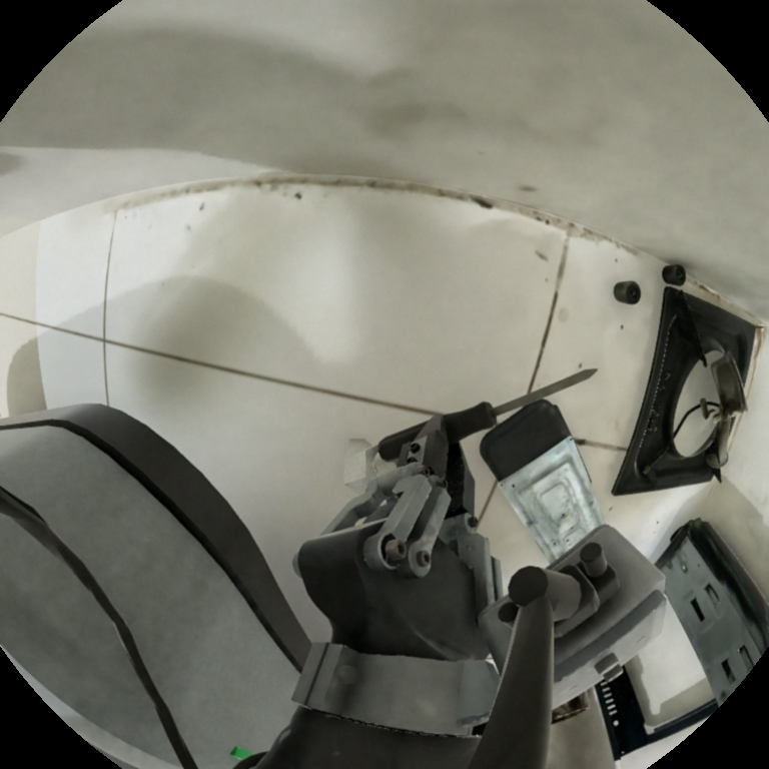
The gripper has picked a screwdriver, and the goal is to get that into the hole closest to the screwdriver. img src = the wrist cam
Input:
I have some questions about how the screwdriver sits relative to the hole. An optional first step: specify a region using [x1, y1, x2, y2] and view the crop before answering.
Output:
[370, 410, 490, 530]
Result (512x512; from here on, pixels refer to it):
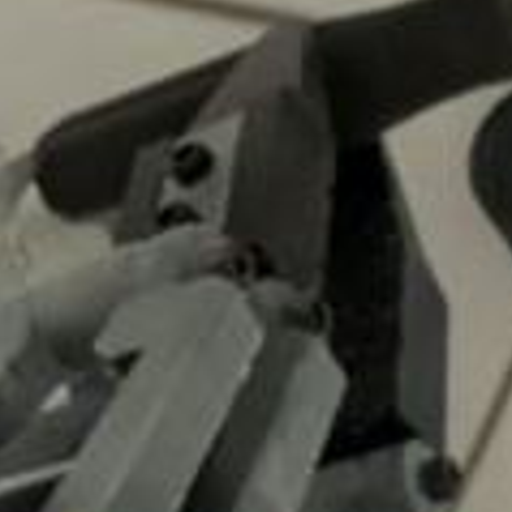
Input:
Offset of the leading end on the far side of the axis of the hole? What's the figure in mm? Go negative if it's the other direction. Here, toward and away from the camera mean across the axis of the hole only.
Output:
3
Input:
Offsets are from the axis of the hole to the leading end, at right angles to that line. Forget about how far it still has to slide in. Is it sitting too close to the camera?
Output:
No
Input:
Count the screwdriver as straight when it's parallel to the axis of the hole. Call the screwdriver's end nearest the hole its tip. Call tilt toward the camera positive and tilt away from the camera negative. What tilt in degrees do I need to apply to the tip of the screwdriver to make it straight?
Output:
-10°
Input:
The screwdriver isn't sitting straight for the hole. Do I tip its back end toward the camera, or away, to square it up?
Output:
Toward
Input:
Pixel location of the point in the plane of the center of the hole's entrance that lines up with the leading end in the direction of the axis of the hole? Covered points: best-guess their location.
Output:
(52, 182)
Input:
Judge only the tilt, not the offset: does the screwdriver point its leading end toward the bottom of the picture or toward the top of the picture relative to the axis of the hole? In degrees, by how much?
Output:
Up, 3°
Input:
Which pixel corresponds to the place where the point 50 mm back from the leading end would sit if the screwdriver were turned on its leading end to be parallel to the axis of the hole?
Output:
(287, 79)
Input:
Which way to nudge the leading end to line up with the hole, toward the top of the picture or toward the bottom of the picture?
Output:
Down
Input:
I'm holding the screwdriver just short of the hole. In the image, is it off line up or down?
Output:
up
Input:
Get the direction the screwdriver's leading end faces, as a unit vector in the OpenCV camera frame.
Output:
[-0.73, 0.37, 0.58]
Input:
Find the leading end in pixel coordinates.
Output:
(61, 178)
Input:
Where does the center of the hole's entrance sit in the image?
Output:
(61, 241)
